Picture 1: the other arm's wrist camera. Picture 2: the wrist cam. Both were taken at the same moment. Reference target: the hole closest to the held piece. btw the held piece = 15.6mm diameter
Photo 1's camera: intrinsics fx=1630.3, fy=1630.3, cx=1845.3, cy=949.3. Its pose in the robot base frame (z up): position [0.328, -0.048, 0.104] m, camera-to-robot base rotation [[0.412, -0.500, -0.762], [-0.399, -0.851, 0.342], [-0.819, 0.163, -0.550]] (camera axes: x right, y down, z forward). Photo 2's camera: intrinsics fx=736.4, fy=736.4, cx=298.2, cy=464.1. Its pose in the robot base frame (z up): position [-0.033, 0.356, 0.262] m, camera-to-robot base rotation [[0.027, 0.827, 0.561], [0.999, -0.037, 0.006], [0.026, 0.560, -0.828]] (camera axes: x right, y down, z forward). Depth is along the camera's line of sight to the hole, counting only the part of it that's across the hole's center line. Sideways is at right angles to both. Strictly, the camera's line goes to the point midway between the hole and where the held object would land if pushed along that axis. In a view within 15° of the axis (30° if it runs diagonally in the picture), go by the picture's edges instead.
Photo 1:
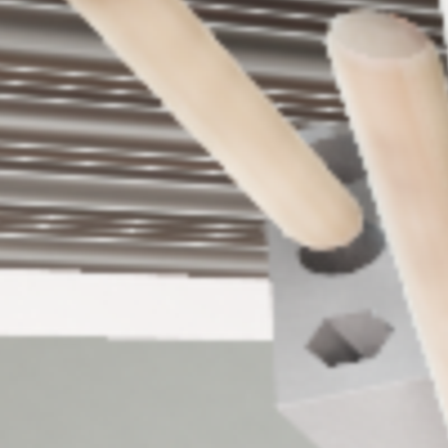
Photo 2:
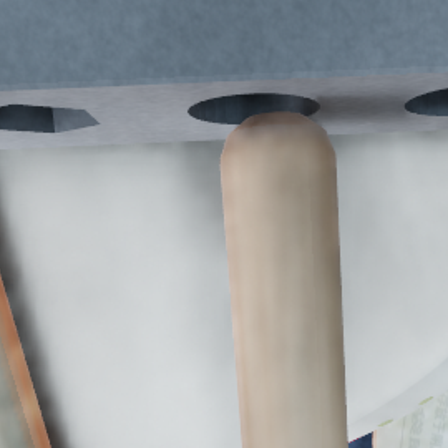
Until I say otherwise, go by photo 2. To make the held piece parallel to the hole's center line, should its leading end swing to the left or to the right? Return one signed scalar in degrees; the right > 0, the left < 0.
1

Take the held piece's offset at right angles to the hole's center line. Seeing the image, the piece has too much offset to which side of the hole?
The right

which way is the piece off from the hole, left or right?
right
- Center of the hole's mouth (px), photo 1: [342, 247]
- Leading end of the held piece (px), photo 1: [336, 235]
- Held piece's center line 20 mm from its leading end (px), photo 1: [268, 159]
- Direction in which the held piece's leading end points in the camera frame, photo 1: [-0.09, 0.43, 0.90]
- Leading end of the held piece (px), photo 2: [275, 118]
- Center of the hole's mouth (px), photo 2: [254, 110]
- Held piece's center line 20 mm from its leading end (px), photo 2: [284, 273]
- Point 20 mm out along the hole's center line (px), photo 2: [262, 266]
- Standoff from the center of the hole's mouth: 1 mm
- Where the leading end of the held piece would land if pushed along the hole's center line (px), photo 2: [275, 109]
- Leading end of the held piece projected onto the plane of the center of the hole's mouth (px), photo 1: [340, 239]

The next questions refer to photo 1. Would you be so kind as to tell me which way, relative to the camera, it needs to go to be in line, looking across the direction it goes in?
Toward the camera

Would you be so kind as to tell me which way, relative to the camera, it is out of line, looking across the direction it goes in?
Away from the camera
